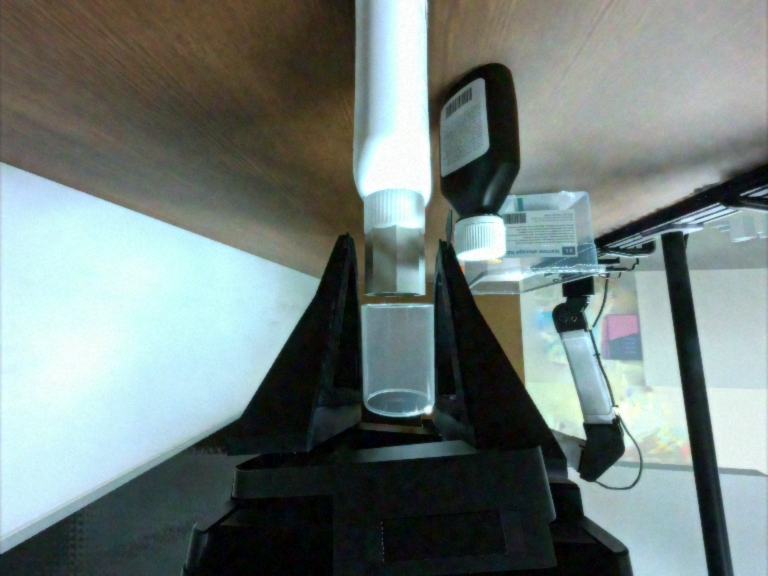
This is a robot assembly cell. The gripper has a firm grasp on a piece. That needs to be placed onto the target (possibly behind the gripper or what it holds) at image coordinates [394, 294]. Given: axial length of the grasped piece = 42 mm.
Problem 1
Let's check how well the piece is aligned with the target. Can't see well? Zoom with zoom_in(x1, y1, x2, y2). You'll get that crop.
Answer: zoom_in(300, 270, 470, 440)
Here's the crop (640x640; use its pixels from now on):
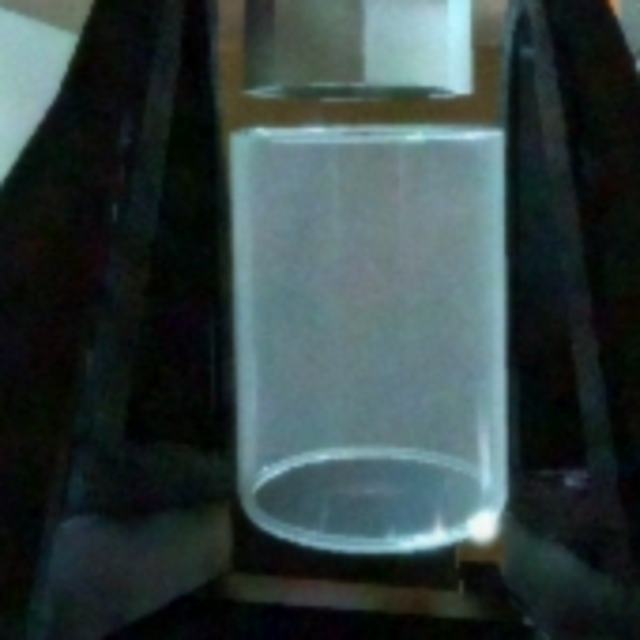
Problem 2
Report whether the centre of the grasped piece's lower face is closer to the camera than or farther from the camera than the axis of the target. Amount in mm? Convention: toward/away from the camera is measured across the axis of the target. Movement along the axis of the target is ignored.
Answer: Unclear from this view: probably between 16 mm closer and 7 mm farther. I'd look again from closer, or from another side.
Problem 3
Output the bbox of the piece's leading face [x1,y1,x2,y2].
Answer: [230, 125, 503, 134]
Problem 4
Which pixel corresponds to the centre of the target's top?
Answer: [357, 92]
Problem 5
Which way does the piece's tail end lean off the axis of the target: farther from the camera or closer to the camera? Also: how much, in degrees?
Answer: 4 degrees farther
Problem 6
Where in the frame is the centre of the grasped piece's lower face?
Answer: [366, 129]
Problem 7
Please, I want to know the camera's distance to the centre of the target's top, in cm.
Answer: 12.0 cm
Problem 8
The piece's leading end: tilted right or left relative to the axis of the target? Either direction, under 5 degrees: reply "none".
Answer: none
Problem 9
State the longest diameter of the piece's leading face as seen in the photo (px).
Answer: 273
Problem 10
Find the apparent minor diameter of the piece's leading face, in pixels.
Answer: 8
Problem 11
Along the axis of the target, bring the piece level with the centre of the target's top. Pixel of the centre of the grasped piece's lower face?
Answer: [365, 93]
